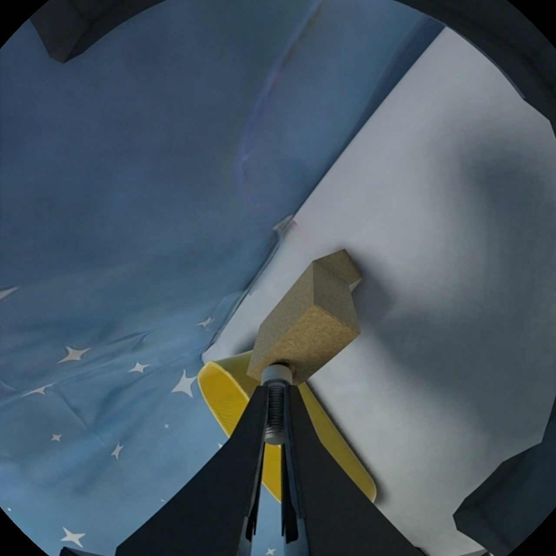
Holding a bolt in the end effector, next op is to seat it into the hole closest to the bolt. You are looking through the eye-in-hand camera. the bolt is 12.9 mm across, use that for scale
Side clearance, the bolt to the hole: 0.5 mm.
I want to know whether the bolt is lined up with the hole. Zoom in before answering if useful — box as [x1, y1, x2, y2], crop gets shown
[200, 310, 350, 460]
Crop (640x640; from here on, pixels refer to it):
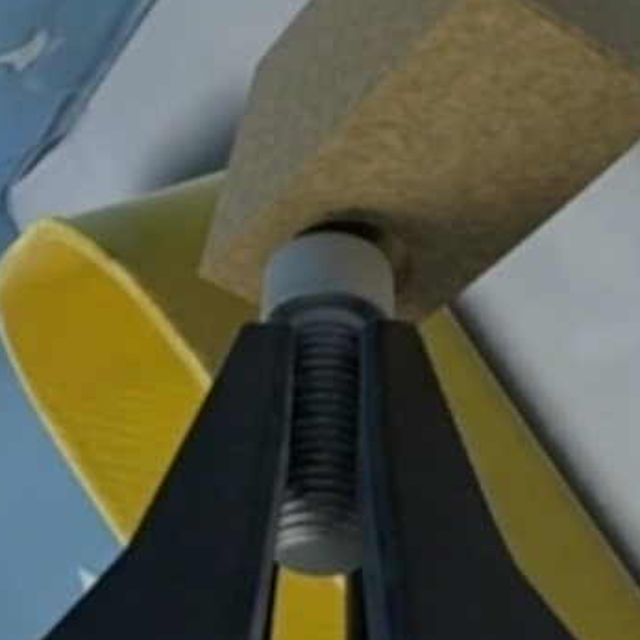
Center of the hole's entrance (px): x=349, y=264
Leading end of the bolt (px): x=328, y=271
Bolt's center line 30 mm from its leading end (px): x=320, y=531
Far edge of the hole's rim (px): x=343, y=303
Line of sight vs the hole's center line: 49°
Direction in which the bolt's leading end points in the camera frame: [0.02, -0.46, 0.89]
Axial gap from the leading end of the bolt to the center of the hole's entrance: 3.8 mm
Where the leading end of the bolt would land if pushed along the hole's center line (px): x=333, y=244

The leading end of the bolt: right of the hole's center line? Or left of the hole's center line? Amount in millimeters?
Left, 2.0 mm

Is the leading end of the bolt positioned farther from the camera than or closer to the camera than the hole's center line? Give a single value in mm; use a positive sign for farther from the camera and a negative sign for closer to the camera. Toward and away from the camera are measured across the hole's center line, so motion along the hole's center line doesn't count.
-2.8

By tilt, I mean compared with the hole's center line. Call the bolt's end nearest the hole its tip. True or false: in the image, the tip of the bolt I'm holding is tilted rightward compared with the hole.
False
